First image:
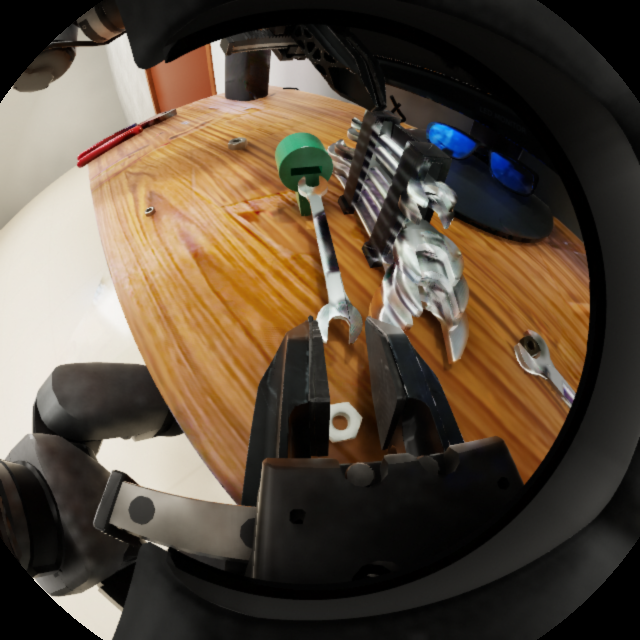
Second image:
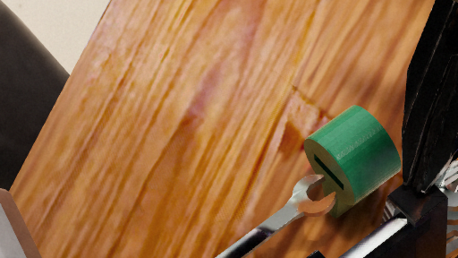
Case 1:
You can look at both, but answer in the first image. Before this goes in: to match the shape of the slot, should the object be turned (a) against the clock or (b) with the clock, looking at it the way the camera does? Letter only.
b

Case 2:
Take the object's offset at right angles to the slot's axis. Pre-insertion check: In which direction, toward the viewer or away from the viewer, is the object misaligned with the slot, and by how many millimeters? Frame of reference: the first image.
Away from the viewer, 5 mm

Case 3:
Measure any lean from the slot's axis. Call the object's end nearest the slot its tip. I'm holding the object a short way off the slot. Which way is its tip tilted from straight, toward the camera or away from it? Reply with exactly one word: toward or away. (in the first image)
toward

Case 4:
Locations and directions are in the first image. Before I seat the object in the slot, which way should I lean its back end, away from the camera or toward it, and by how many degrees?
Toward the camera, by 7 degrees.

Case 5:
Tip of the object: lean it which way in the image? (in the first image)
Left

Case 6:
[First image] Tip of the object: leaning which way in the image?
Right

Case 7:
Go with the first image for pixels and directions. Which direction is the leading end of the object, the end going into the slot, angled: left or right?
right

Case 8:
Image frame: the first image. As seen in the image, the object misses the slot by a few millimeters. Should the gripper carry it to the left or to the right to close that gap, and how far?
To the left, 1 mm
